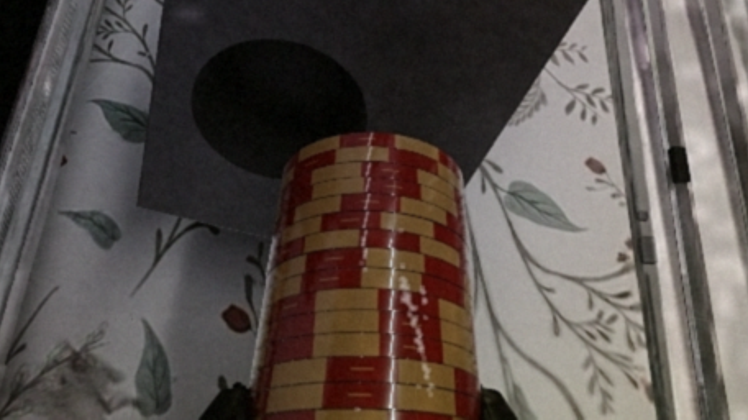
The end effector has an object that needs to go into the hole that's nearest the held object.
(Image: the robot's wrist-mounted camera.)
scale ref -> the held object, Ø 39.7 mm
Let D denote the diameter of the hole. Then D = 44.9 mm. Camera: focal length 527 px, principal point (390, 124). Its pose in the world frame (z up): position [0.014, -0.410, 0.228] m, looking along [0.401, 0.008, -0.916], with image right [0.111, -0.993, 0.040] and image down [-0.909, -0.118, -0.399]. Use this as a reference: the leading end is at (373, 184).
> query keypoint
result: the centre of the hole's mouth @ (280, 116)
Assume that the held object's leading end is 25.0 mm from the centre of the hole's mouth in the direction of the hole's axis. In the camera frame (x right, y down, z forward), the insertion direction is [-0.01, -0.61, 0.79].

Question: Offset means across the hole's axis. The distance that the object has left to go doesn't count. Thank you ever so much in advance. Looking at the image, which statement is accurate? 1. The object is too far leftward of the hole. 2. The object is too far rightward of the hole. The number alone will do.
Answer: 2
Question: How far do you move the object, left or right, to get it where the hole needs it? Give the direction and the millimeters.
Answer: 24.1 mm left
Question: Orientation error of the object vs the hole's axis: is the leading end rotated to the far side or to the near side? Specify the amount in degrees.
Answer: near side, 15 degrees
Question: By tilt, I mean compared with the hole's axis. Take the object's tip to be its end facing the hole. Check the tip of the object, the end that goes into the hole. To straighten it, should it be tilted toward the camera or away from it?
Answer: Away from it
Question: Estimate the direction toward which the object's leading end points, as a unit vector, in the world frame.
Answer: [0.97, 0.09, -0.24]
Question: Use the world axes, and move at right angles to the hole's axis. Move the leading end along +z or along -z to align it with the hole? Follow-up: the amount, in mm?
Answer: -z, 0.6 mm
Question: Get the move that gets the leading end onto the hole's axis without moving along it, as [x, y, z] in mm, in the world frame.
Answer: [-2.7, 24.3, -0.6]
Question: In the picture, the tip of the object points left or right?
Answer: left
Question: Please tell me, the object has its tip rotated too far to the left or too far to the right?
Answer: Too far to the left.
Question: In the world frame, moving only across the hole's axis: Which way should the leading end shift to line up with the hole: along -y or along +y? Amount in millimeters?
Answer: +y, 24.3 mm
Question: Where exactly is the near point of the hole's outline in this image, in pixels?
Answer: (286, 40)
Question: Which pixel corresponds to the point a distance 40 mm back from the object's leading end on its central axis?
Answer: (366, 381)
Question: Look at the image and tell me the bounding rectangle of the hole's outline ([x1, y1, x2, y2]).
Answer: [191, 39, 367, 179]
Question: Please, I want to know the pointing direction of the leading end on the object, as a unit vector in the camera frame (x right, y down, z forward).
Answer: [0.01, -0.80, 0.60]
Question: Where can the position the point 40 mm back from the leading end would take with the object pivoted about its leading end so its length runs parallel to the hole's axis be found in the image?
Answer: (368, 358)
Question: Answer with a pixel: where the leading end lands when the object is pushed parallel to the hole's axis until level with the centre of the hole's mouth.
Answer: (375, 117)
